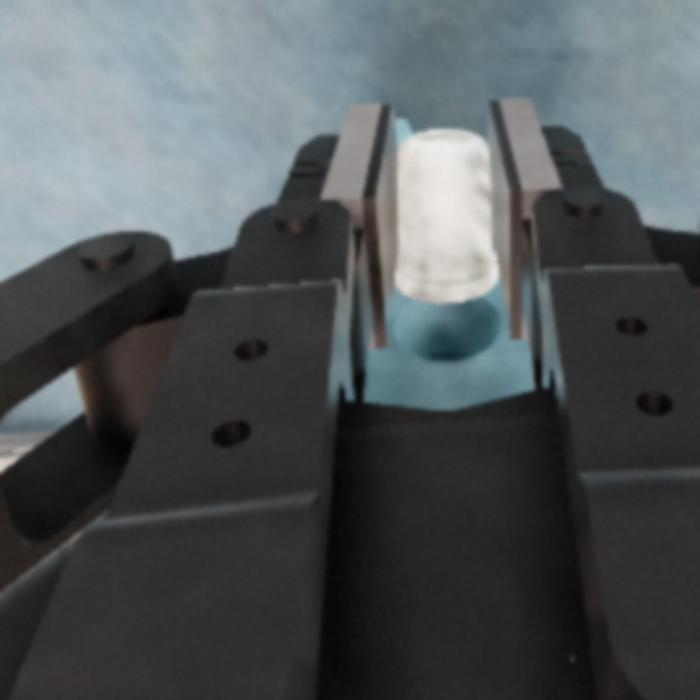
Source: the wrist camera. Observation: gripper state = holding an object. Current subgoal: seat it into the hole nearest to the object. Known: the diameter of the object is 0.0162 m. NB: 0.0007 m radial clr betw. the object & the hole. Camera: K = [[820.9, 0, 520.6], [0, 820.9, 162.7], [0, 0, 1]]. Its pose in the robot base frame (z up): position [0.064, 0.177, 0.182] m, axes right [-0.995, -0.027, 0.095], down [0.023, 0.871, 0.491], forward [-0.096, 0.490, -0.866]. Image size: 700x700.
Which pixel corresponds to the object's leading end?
[447, 278]

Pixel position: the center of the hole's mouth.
[447, 324]

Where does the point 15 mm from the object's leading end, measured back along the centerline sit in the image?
[444, 190]

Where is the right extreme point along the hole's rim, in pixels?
[501, 321]

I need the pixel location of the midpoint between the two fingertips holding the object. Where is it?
[442, 174]

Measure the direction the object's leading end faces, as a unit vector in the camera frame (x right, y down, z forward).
[-0.01, 0.94, 0.33]

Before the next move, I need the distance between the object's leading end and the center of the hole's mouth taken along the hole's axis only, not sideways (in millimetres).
9.0 mm

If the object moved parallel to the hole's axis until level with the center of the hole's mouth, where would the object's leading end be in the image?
[447, 323]

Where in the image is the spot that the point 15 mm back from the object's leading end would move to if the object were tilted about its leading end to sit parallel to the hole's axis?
[445, 198]

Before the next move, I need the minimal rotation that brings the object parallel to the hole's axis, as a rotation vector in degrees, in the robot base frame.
[-10, 0, 0]

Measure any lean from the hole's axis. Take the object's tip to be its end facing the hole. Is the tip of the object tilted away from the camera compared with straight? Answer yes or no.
no

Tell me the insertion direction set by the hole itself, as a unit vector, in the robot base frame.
[0.00, 1.00, 0.00]

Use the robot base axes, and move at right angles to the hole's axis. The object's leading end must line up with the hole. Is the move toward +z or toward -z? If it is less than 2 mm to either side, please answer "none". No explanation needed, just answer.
none

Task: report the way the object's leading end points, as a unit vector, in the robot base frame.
[-0.01, 0.98, 0.17]
